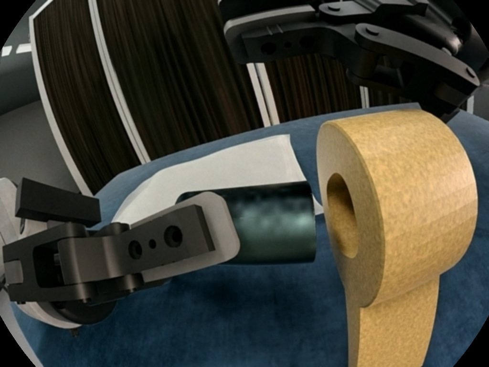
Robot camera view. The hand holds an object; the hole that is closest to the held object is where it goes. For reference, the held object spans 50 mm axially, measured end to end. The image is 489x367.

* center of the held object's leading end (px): (308, 222)
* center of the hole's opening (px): (339, 216)
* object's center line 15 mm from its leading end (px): (271, 225)
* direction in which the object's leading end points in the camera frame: [0.98, -0.09, -0.20]
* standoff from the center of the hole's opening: 0.0133 m
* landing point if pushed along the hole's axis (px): (339, 214)
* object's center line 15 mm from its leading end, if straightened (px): (272, 229)
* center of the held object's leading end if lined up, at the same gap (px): (308, 223)
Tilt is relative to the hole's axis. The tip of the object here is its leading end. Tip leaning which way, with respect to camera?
Away from the camera.
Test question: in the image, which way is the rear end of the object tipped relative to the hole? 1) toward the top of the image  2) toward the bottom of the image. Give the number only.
1
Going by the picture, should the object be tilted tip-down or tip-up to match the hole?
tip-up
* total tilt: 7 degrees
